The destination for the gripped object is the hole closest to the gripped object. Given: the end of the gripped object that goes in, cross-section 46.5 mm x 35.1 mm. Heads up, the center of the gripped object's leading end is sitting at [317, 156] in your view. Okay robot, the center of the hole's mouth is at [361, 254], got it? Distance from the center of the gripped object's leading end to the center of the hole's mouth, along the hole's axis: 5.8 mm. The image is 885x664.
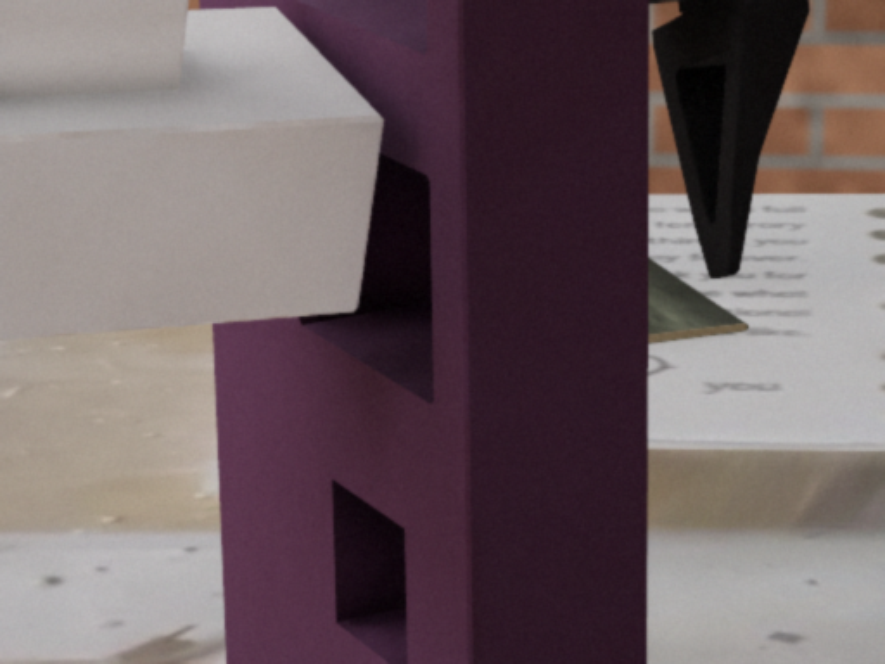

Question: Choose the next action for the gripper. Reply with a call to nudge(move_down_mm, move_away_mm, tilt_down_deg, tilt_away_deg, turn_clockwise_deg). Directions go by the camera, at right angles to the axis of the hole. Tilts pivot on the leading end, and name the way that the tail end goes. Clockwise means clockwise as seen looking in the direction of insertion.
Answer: nudge(17.2, 1.8, 5, -2, -11)
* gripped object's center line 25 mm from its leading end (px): [176, 164]
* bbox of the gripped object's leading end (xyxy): [255, 4, 386, 313]
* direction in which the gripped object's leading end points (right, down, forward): [0.90, -0.08, 0.42]
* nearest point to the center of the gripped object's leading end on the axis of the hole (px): [330, 259]
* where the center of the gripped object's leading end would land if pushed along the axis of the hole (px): [349, 151]
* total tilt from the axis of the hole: 5 deg
